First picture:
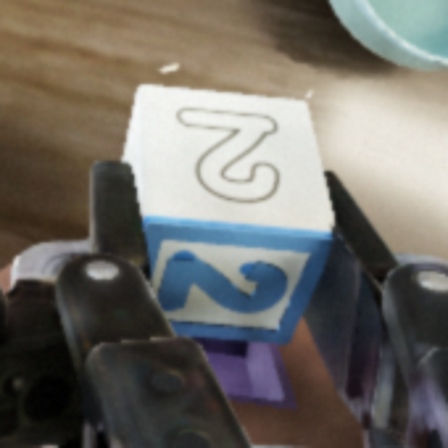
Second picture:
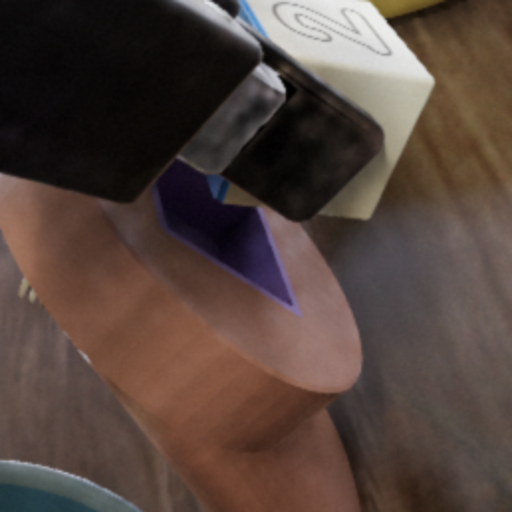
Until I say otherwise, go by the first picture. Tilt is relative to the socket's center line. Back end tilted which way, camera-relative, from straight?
Toward the camera.

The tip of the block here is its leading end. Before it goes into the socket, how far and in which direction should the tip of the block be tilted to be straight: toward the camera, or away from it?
25° toward the camera

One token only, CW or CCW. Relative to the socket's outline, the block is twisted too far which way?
CCW

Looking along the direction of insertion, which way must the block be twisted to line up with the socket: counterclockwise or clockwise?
clockwise

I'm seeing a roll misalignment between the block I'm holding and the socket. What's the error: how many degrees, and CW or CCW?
4° CCW

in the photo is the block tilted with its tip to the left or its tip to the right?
left

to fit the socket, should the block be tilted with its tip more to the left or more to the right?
right

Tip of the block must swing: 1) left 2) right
2
